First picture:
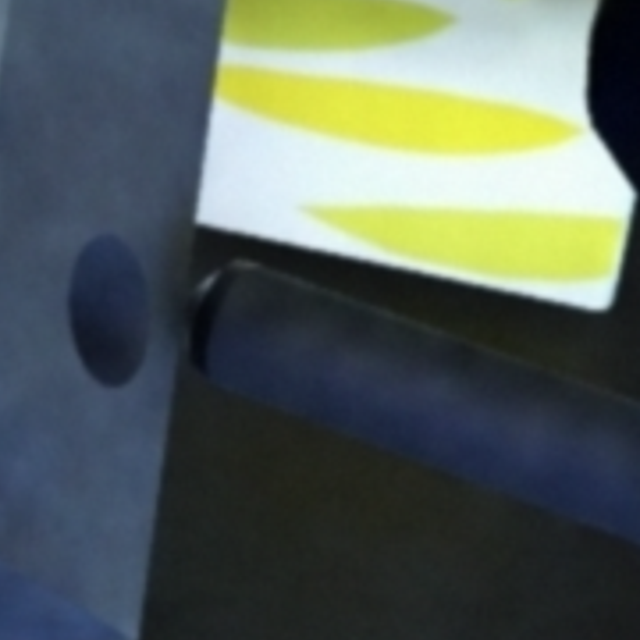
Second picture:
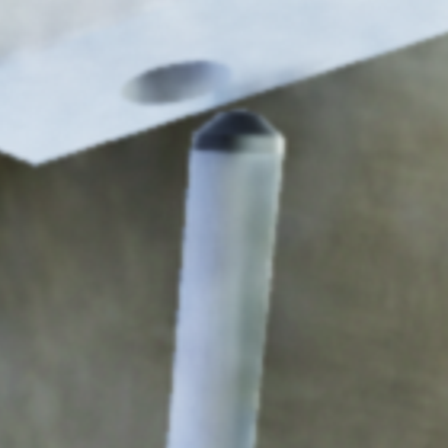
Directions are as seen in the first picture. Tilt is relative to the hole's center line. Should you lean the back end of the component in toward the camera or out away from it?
toward

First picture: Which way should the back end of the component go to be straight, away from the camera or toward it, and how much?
Toward the camera, 5 degrees.

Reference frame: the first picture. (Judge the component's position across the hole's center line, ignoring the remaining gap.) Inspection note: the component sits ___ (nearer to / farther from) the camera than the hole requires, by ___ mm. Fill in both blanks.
Farther from, 8.0 mm

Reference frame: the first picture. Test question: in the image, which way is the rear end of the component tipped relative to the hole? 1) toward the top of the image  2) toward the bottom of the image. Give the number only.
2
